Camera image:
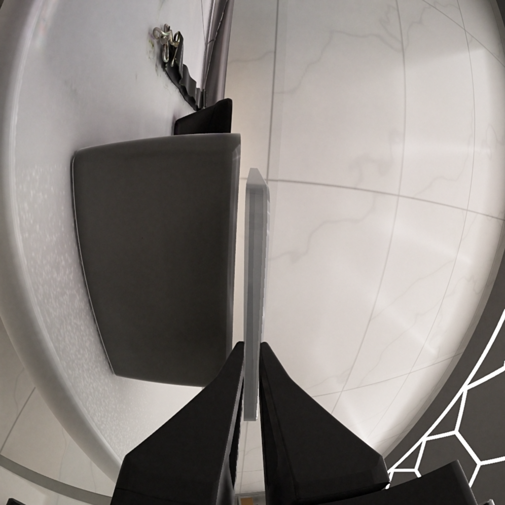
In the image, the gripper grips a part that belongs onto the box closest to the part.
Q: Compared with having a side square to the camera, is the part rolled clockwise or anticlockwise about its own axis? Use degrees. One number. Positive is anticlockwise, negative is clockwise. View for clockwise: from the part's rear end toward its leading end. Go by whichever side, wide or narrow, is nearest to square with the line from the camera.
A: 24
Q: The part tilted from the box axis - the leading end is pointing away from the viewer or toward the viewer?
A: away
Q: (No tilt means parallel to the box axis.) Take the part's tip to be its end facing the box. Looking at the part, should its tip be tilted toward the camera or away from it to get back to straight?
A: toward
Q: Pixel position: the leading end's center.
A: (247, 263)
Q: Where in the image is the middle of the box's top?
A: (225, 234)
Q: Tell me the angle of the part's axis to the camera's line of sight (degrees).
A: 89
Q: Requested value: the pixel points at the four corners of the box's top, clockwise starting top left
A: (242, 127), (231, 397), (221, 265), (226, 152)
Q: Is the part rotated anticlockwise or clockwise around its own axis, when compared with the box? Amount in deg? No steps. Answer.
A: 1° anticlockwise
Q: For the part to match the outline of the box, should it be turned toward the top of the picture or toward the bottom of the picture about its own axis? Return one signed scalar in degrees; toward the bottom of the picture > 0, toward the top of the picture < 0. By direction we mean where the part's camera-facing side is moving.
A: -1
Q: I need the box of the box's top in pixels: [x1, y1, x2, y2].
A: [221, 127, 242, 397]
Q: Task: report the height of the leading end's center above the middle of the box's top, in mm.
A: 17.5
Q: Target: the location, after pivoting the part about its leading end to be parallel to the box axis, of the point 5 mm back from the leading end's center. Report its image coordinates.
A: (253, 263)
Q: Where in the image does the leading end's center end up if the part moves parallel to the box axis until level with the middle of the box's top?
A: (225, 262)
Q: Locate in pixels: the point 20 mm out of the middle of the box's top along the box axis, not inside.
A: (250, 235)
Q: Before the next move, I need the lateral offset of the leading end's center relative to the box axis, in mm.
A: 22.5
